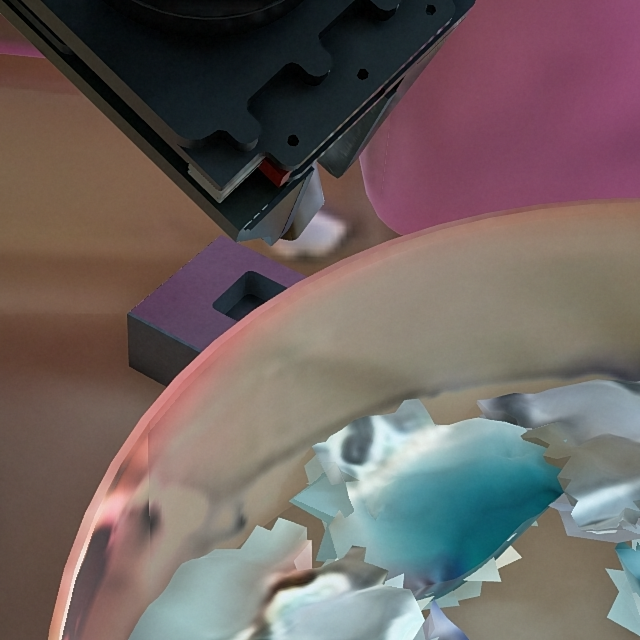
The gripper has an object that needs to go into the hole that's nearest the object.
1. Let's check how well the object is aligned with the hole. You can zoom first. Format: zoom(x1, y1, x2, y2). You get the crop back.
zoom(170, 150, 420, 400)
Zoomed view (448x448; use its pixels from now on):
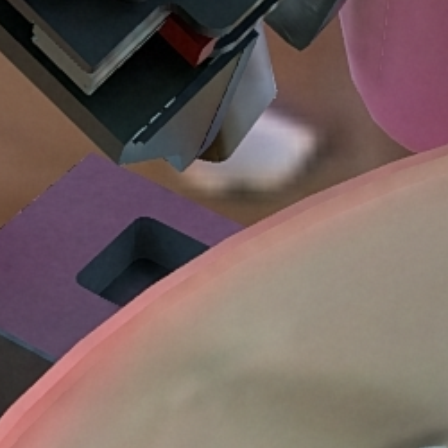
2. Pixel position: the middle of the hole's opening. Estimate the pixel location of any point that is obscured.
(165, 276)
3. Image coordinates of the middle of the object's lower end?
(192, 114)
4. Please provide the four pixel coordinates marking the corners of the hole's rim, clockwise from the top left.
(67, 279), (142, 213), (261, 272), (188, 342)
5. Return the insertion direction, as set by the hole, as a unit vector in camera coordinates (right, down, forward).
[-0.06, 0.73, 0.68]
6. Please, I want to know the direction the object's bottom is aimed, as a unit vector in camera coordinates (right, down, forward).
[0.16, 0.77, 0.62]
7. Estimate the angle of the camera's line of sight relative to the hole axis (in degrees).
48°
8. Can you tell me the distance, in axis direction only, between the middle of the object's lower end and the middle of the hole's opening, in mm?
33 mm
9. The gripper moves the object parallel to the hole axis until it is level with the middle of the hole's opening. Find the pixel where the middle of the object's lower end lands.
(183, 279)
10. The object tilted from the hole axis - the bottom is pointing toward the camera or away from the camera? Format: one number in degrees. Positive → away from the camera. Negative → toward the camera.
-4
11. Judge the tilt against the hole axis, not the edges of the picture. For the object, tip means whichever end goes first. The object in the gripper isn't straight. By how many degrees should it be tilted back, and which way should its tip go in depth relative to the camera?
4°, tip away from the camera
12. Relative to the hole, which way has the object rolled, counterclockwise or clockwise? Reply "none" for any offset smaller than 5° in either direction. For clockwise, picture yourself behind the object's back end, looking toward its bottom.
none
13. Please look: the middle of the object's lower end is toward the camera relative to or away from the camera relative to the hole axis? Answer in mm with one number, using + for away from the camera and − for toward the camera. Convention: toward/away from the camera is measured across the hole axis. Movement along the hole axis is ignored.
-1
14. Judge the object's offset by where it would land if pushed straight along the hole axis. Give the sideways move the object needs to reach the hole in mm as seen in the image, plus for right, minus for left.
-3 mm
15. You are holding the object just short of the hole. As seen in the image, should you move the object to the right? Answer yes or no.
No
